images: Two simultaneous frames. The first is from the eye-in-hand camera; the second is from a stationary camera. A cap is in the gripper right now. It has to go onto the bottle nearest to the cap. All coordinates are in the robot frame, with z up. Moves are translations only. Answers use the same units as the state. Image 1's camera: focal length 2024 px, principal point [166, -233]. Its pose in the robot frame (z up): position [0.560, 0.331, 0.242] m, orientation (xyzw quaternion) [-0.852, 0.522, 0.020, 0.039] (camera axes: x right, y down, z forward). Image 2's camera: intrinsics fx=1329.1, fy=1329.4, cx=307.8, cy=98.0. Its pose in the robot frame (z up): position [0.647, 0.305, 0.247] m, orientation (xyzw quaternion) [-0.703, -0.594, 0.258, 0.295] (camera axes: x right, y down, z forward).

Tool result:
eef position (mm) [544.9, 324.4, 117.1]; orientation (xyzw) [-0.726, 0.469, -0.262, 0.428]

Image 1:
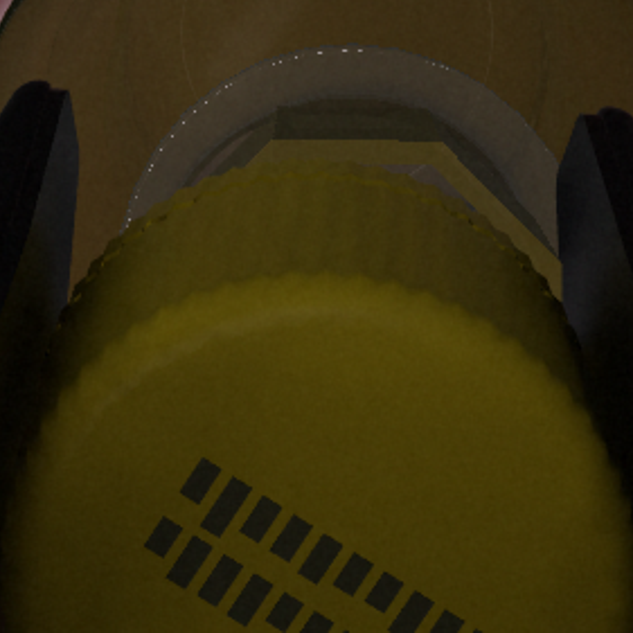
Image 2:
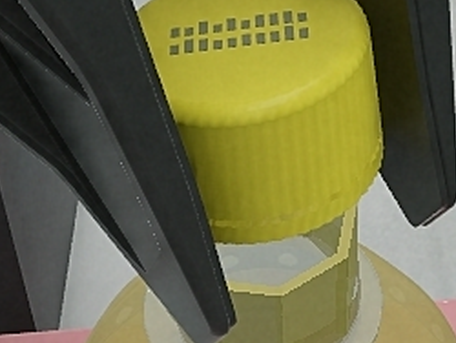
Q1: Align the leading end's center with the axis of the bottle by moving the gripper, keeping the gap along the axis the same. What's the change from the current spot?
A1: [4.0, -0.9, 0.0]
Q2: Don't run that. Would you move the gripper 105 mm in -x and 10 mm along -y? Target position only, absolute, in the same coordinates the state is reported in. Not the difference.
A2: [439.9, 314.4, 117.1]
